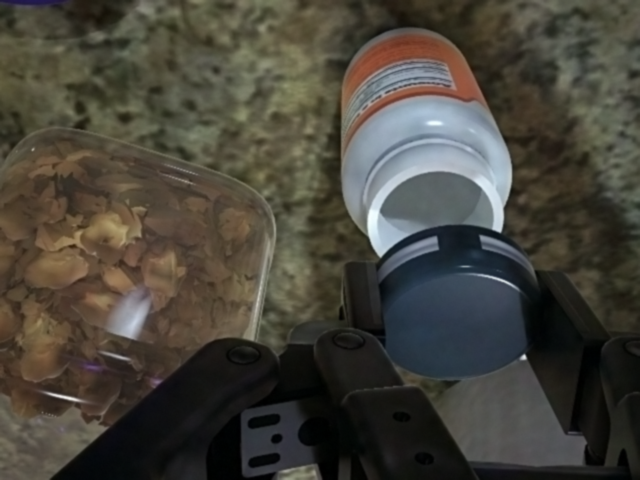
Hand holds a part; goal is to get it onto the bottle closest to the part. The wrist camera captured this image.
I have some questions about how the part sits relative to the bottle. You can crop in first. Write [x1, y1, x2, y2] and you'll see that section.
[250, 70, 590, 410]
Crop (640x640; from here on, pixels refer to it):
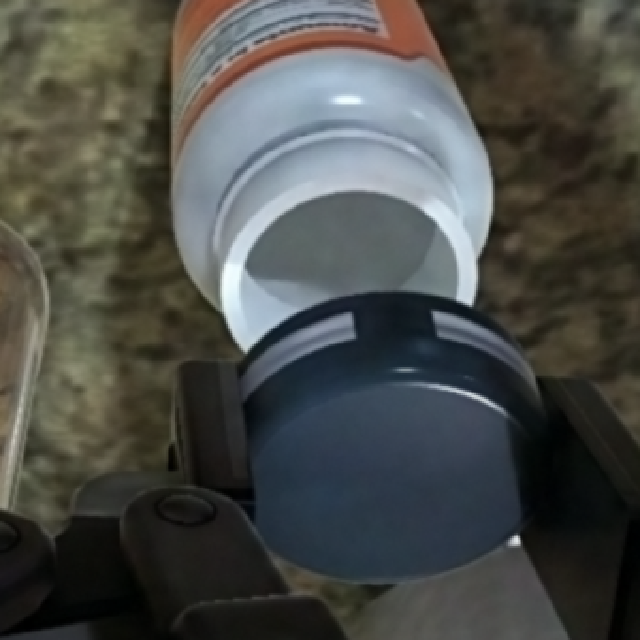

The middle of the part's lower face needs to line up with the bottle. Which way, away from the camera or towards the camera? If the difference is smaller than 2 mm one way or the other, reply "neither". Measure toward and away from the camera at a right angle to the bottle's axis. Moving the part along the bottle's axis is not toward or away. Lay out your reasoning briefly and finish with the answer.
Leading end at (377, 405), bottle at (348, 288)
Gap along the axis ≈ 25.5 mm
Pushed straight on, it lands at (354, 302)
Its miss has a component of 15.1 px away from the camera
Scale that way ≈ 5.98 px/mm
Offset = 15.1 / 5.98 = 2.5 mm
Answer: Towards

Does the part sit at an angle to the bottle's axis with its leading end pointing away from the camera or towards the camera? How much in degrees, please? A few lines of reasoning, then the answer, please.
Leading end at (377, 405)
10 mm back along its center line: (386, 463)
If it were straight, that would be at (388, 453)
The difference has a component of 10.2 px away from the camera
At about 6.54 px/mm, that's 10.2 / 6.54 = 1.6 mm
Its rear end leans asin(1.6 / 10) = 9° that way, so its leading end points towards the camera
Answer: Towards, 9°

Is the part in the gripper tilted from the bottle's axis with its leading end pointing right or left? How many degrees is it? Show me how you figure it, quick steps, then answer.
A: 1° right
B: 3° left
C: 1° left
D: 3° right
Leading end at (377, 405)
10 mm back along its center line: (386, 463)
If it were straight, that would be at (388, 453)
The difference has a component of 3.8 px left
At about 8.38 px/mm, that's 3.8 / 8.38 = 0.5 mm
Its rear end leans asin(0.5 / 10) = 3° that way, so its leading end points right
Answer: D
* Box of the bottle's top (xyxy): [221, 173, 477, 393]
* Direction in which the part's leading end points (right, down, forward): [0.03, -0.66, 0.75]
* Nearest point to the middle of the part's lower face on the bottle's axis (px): (370, 390)
